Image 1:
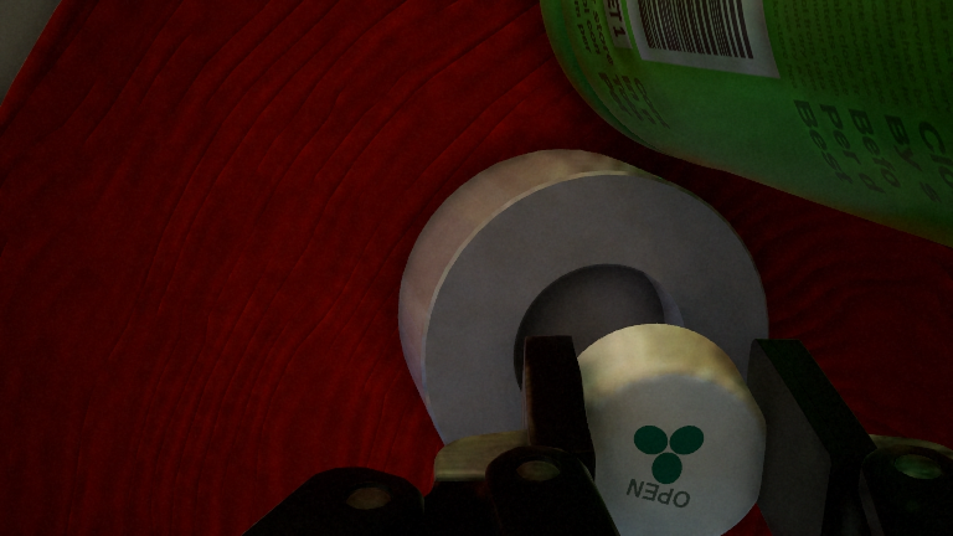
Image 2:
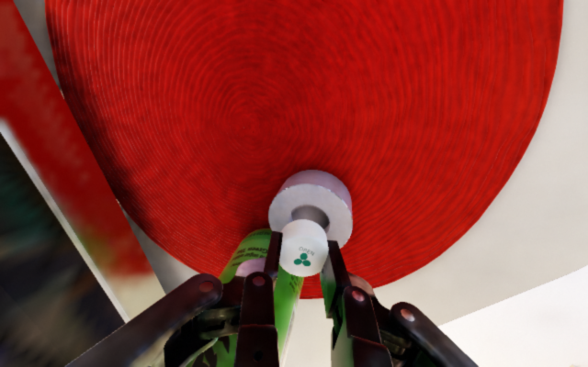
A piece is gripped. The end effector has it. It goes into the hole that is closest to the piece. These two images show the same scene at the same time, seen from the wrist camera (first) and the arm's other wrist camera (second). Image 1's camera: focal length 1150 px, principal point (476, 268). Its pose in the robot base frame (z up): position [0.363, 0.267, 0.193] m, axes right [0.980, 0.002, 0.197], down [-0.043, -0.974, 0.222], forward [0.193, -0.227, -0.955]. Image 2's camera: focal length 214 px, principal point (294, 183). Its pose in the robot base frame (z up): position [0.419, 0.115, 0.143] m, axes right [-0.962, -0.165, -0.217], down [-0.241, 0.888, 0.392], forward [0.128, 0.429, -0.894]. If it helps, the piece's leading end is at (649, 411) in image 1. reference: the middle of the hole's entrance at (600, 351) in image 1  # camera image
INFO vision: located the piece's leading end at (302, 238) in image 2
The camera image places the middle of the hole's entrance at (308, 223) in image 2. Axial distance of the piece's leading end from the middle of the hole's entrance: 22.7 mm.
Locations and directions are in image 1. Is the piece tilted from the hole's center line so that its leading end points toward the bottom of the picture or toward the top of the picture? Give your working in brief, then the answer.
Leading end at (649, 411)
10 mm back along its center line: (659, 440)
If it were straight, that would be at (672, 435)
The difference has a component of 4.6 px toward the bottom of the picture
At about 6.41 px/mm, that's 4.6 / 6.41 = 0.7 mm
Its back end leans asin(0.7 / 10) = 4° that way, so its leading end points toward the top of the picture
=> Up
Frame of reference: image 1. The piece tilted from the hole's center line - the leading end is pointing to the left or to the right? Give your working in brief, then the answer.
Leading end at (649, 411)
10 mm back along its center line: (659, 440)
If it were straight, that would be at (672, 435)
The difference has a component of 12.2 px to the left
At about 6.48 px/mm, that's 12.2 / 6.48 = 1.9 mm
Its back end leans asin(1.9 / 10) = 11° that way, so its leading end points to the right
=> Right
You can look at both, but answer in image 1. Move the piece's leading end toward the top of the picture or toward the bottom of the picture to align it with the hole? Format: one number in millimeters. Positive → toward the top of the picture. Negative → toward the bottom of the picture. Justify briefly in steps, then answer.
Leading end at (649, 411), hole at (600, 351)
Gap along the axis ≈ 22.7 mm
Pushed straight in, it lands at (604, 367)
Its miss has a component of 16.2 px toward the bottom of the picture
Scale that way ≈ 5.51 px/mm
Offset = 16.2 / 5.51 = 2.9 mm
=> +2.9
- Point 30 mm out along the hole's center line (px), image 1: (661, 410)
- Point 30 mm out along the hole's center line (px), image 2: (300, 250)
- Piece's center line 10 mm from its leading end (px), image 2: (303, 249)
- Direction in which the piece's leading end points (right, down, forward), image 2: [0.02, -0.36, 0.93]
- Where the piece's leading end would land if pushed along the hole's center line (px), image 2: (308, 219)
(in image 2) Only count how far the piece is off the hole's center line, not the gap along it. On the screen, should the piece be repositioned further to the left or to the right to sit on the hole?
It should be repositioned further to the right.
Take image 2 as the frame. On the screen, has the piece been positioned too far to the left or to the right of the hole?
It has been positioned too far to the left.
